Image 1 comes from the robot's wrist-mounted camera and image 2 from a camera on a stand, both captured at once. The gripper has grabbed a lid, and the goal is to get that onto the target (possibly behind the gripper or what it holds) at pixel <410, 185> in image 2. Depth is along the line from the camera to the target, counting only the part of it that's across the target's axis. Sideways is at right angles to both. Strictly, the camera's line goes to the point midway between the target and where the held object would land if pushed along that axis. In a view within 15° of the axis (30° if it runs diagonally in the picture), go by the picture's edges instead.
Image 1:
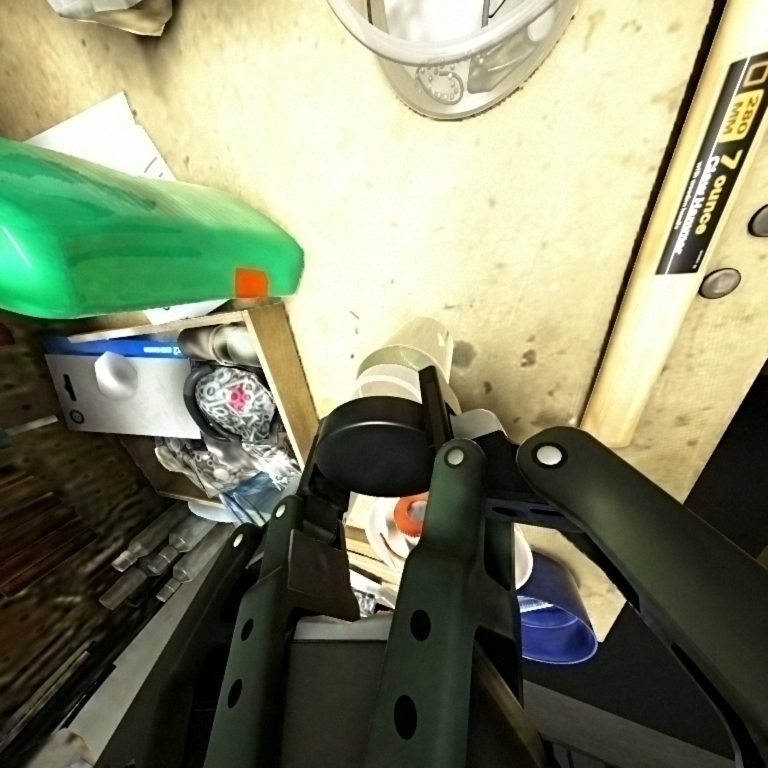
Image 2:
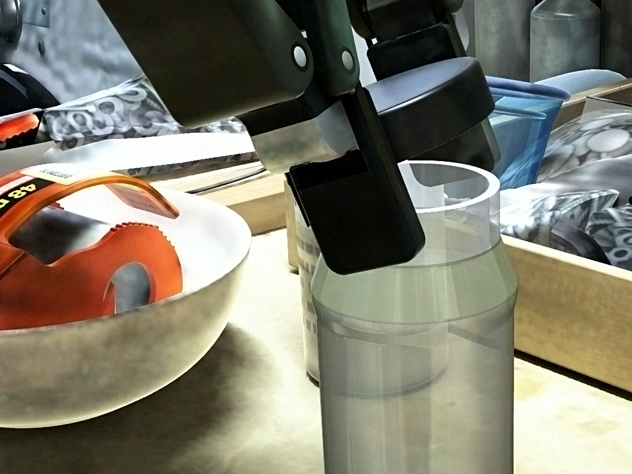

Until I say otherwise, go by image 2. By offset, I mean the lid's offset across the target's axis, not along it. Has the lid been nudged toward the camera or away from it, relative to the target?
Away from it
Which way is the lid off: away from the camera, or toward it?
away
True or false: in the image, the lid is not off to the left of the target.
False
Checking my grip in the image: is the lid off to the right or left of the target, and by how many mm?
Left, 4.2 mm
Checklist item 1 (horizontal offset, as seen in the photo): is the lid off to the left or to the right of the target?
Left
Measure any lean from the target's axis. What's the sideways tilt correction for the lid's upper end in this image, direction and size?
Right, 19°
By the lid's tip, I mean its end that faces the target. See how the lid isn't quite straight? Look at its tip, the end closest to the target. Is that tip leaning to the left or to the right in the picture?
Right
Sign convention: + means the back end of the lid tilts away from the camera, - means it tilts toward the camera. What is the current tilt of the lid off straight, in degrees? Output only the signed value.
+5
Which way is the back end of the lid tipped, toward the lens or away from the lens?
Away from the lens
